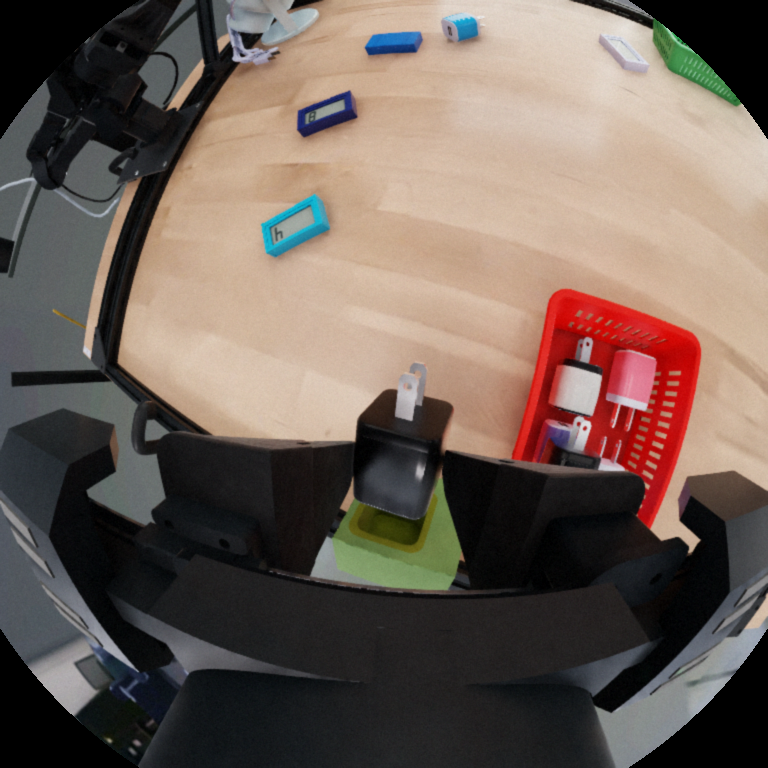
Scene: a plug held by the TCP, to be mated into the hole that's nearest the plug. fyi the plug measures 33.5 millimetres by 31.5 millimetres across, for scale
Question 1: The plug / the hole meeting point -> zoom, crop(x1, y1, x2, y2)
crop(140, 250, 530, 640)
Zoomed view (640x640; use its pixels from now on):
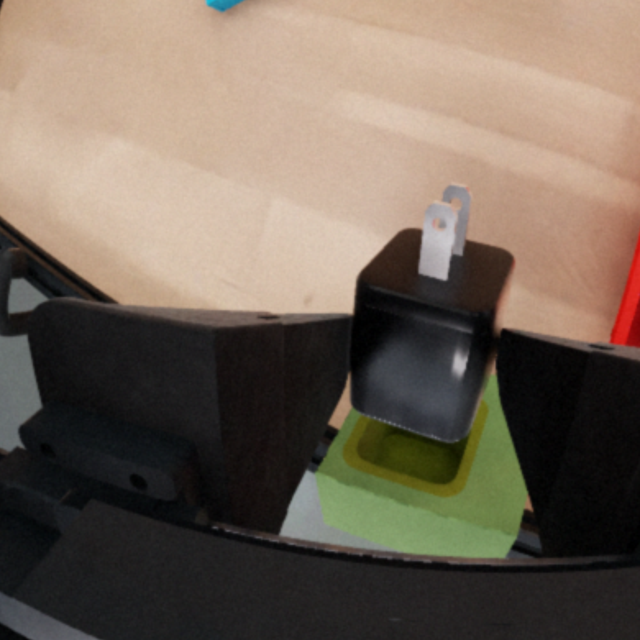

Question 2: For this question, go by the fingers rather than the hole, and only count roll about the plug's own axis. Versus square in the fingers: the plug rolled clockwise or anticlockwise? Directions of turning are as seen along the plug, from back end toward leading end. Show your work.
Across its leading end, its midline runs from (371, 376) to (476, 408)
Square in the fingers, that would run from (367, 386) to (478, 397)
So it's rolled about 16° clockwise
Answer: clockwise

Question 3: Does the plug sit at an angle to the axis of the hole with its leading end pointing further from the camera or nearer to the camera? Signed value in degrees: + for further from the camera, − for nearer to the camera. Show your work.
If it were straight, the plug would be seen about 38° from end-on
It's seen about 47° from end-on
Its back end leans 47 - 38 = 9° further from the camera, so its leading end points nearer to the camera
Answer: -9

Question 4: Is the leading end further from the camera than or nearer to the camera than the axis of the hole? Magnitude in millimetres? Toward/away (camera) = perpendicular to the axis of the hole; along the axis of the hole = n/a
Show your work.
Leading end at (423, 392), hole at (418, 430)
Gap along the axis ≈ 33.9 mm
Pushed straight in, it lands at (415, 458)
Its miss has a component of 27.4 px nearer to the camera
Scale that way ≈ 2.57 px/mm
Offset = 27.4 / 2.57 = 10.7 mm
Answer: nearer, 10.7 mm

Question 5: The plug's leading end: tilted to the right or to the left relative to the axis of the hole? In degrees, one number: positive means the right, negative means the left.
-2

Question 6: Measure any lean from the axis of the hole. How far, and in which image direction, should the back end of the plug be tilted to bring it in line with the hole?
2° to the left

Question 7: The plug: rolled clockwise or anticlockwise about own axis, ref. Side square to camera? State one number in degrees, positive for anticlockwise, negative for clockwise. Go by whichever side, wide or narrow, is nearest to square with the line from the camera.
-13

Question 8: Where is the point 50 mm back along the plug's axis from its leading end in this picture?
(448, 218)

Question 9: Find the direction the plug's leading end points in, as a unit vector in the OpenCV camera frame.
[-0.08, 0.91, 0.40]

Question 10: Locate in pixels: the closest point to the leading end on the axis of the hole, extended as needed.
(426, 363)
